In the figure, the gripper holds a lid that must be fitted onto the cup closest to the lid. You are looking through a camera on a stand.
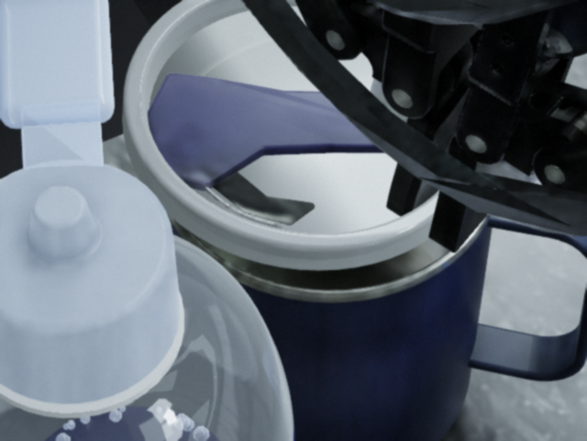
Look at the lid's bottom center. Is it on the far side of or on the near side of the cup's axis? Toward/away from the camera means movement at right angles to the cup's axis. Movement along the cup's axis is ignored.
near side
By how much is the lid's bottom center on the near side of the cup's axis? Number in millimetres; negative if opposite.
0.6
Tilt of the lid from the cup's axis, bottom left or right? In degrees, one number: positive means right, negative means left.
-5
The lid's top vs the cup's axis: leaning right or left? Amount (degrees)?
right, 5°
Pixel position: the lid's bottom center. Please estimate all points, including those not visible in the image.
(304, 124)
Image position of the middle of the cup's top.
(328, 155)
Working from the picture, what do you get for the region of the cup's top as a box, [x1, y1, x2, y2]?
[154, 28, 501, 295]
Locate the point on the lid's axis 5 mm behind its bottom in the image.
(306, 110)
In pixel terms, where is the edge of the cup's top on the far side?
(331, 27)
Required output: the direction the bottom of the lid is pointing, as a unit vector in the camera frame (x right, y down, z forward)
[-0.10, 0.61, 0.79]
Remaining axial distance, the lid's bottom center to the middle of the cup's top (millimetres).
12.4 mm
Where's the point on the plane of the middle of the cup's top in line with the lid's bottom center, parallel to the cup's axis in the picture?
(303, 156)
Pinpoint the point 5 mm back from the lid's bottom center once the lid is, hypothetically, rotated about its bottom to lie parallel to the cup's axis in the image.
(304, 110)
